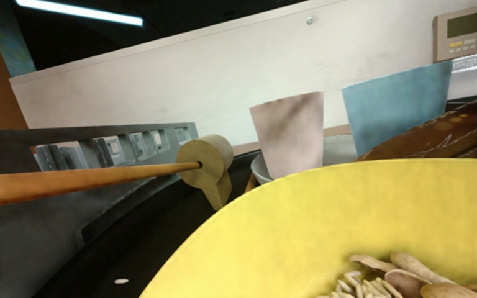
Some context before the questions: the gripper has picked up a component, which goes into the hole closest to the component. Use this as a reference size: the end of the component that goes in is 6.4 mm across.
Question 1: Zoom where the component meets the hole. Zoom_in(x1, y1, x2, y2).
zoom_in(130, 110, 230, 210)
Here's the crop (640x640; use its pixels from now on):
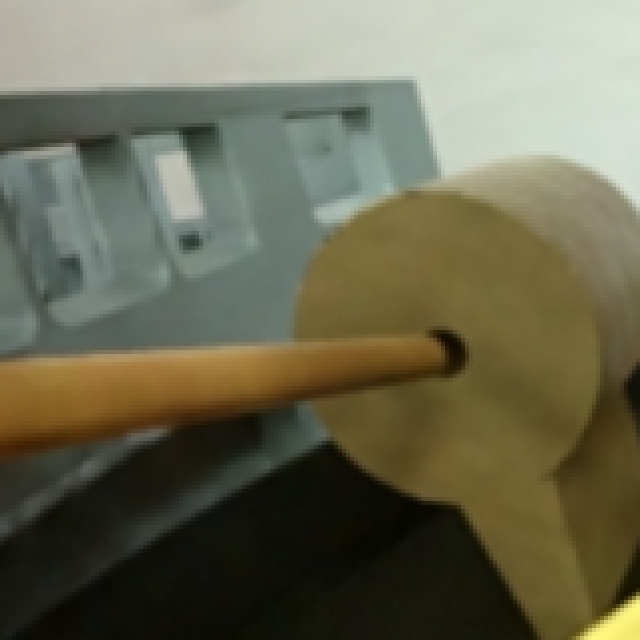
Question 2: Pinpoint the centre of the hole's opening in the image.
(443, 353)
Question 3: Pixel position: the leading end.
(430, 356)
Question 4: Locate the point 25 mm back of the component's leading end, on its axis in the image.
(322, 370)
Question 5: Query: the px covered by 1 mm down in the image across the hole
6.8
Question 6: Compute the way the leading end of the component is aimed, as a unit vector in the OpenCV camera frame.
[0.22, 0.04, 0.97]
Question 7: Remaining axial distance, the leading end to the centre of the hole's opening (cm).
0.7 cm
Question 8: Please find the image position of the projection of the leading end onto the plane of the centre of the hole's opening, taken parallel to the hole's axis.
(449, 342)
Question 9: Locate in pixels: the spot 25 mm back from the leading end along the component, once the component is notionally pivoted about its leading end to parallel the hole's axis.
(335, 425)
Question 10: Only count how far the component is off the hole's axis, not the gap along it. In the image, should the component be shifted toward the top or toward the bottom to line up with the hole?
Toward the bottom
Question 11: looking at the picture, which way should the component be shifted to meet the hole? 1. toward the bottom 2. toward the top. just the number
1
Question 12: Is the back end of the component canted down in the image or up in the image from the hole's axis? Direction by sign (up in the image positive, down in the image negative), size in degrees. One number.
14.0
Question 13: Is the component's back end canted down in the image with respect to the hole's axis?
no
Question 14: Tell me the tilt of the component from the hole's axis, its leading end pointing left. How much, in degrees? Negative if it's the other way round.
-3.6
